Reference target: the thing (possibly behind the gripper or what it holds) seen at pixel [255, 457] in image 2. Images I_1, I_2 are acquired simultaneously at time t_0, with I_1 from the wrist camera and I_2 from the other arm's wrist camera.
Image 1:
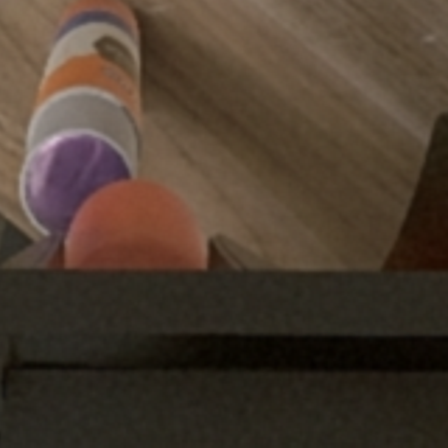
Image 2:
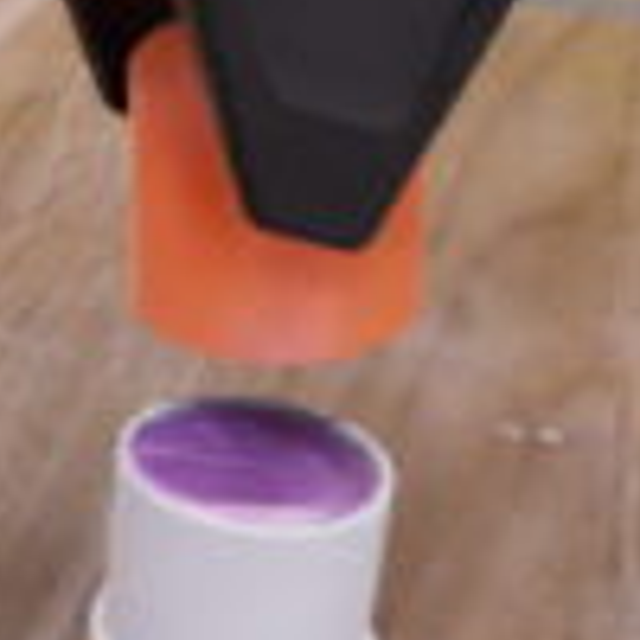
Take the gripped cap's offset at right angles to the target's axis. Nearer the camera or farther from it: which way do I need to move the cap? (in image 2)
Nearer the camera.
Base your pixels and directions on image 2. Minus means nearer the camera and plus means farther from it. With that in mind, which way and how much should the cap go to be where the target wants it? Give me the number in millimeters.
-13.9 mm
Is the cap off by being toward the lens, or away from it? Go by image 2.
Away from the lens, 13.9 mm.
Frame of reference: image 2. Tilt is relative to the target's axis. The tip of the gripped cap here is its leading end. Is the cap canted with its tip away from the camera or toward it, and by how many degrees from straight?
Tip away from the camera, 3°
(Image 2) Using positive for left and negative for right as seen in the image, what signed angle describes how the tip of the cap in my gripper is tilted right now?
-6°
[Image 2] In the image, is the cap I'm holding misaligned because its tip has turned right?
Yes
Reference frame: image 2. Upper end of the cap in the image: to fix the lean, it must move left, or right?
right
